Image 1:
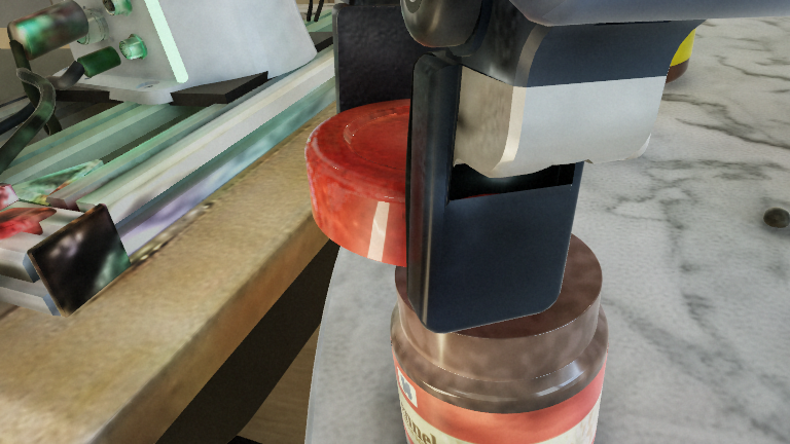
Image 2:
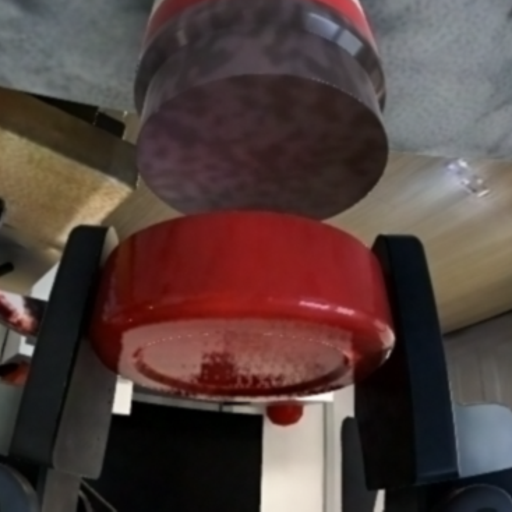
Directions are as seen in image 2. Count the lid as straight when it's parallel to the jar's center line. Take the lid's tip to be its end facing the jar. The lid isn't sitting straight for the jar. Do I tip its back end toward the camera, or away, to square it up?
Away
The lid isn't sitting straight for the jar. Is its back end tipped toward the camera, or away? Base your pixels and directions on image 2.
Toward
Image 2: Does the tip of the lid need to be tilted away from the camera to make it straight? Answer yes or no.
no
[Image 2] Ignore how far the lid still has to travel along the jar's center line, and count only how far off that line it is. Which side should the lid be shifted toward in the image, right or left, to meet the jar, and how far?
Right, 3.0 mm
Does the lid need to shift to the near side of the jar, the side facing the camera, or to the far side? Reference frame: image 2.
near
